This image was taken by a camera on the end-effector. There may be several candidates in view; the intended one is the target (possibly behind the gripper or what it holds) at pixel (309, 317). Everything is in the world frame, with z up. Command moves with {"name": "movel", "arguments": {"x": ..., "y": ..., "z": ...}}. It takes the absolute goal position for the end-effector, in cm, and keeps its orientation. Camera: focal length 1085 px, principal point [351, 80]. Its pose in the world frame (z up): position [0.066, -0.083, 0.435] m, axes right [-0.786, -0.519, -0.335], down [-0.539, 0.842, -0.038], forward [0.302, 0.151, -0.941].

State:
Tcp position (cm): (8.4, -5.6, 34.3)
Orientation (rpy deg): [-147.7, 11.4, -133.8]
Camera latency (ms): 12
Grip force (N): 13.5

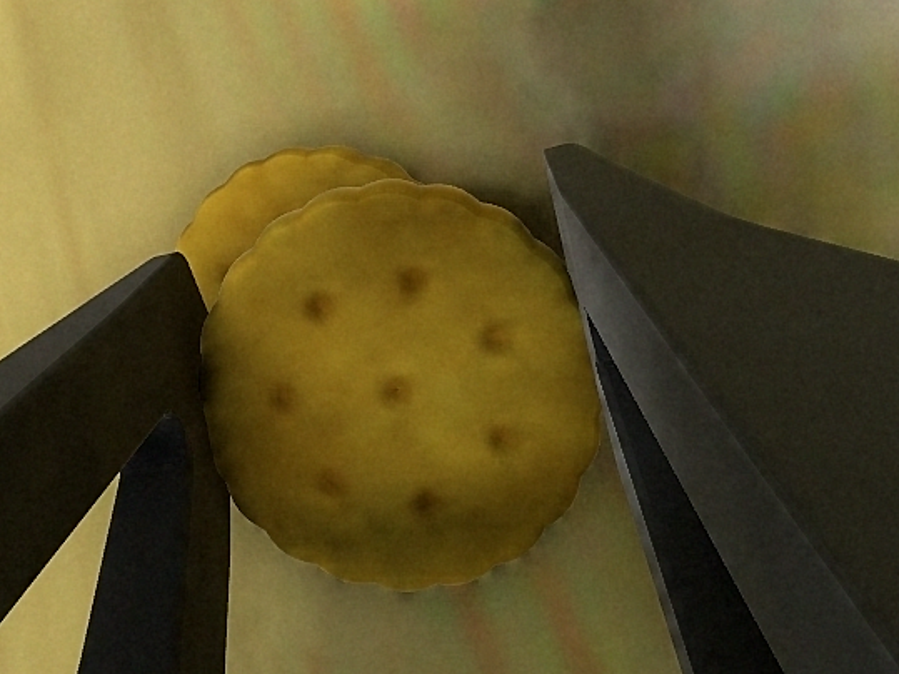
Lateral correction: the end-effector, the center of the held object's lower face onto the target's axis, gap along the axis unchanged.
{"name": "movel", "arguments": {"x": 9.6, "y": -5.1, "z": 34.3}}

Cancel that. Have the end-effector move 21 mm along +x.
{"name": "movel", "arguments": {"x": 10.5, "y": -5.6, "z": 34.3}}
